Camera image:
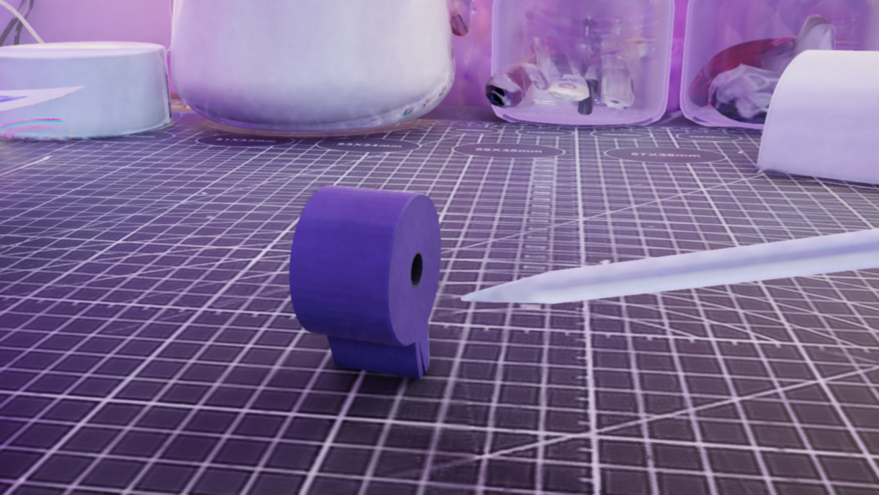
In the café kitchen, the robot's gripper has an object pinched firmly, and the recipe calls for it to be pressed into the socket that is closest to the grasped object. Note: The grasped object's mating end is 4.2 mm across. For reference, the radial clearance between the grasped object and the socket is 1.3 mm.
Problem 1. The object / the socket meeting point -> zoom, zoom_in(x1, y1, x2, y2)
zoom_in(340, 180, 570, 410)
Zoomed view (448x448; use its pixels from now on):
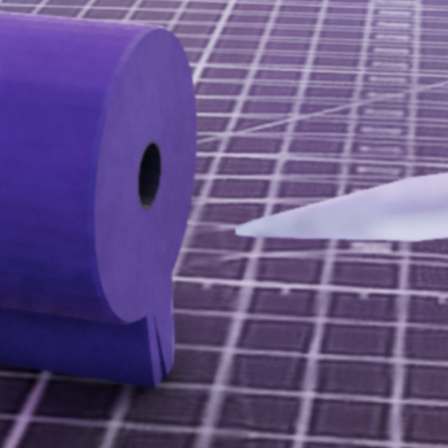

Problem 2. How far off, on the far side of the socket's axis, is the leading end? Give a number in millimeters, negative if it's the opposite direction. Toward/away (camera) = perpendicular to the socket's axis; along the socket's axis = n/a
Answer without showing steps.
-0.6

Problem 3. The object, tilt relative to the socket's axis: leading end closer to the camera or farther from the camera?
Farther

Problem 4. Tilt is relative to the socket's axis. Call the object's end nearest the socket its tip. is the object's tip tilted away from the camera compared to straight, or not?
yes

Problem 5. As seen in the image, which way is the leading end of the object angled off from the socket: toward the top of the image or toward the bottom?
bottom
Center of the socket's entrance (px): (149, 175)
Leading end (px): (236, 230)
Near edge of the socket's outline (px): (139, 173)
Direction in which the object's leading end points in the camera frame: [-0.91, 0.13, 0.39]
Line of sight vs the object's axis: 68.2°
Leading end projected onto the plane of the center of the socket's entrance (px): (142, 218)
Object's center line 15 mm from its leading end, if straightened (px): (378, 248)
